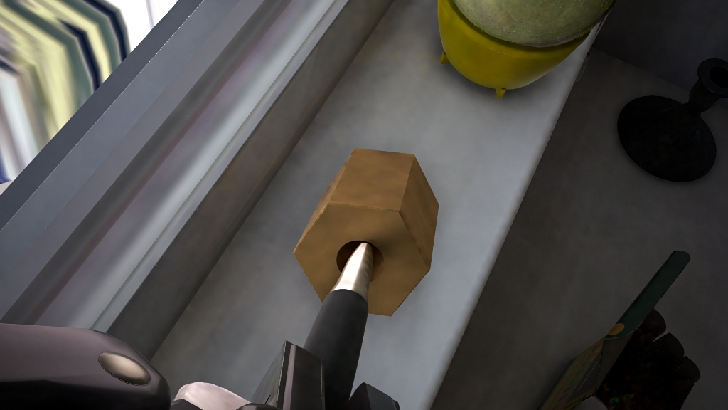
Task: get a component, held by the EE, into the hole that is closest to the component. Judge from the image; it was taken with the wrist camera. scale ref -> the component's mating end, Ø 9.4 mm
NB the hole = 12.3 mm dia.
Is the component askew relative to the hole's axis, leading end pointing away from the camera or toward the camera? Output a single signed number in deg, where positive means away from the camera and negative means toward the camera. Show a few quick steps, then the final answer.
If it were straight, the component would be seen about 29° from end-on
It's seen about 35° from end-on
Its back end leans 35 - 29 = 6° away from the camera, so its leading end points toward the camera
Answer: -6

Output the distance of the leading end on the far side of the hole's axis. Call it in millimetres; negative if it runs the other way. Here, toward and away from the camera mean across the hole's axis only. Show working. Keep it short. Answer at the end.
Leading end at (365, 248), hole at (360, 262)
Gap along the axis ≈ 1.2 mm
Pushed straight in, it lands at (365, 245)
Its miss has a component of 17.0 px toward the camera
Scale that way ≈ 3.46 px/mm
Offset = 17.0 / 3.46 = 4.9 mm
Answer: -4.9

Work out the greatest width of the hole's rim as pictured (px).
49 px

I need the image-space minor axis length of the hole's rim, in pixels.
42 px

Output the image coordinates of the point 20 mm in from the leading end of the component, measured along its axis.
(349, 297)

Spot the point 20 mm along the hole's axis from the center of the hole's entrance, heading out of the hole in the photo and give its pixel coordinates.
(346, 304)

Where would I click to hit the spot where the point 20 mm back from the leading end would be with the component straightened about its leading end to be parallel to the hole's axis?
(351, 289)

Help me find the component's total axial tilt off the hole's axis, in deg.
6 deg
